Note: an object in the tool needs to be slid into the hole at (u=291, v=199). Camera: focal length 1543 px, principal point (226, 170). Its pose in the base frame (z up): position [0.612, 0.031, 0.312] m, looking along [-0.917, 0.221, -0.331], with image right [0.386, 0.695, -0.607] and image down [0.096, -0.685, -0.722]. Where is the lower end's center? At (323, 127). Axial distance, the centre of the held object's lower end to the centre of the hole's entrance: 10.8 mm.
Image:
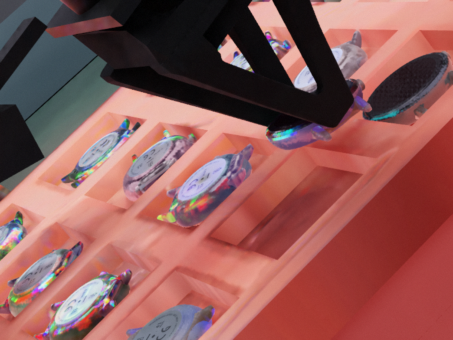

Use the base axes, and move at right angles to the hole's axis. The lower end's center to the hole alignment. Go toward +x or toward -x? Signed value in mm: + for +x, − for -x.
3.0
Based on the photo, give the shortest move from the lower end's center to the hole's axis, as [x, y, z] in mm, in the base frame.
[3.0, -30.0, 0.0]
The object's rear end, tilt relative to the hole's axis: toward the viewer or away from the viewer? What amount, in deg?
6° away
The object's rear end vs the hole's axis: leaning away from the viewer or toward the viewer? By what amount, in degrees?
6° away
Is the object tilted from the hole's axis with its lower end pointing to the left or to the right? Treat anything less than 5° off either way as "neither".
left
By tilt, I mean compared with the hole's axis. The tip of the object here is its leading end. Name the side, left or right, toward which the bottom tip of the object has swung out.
left
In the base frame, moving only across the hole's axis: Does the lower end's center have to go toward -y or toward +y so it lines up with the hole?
-y
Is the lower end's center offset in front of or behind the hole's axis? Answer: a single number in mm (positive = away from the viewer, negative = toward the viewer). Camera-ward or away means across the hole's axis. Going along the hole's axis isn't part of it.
11.3
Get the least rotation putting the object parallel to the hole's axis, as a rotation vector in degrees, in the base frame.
[10, 4, 0]
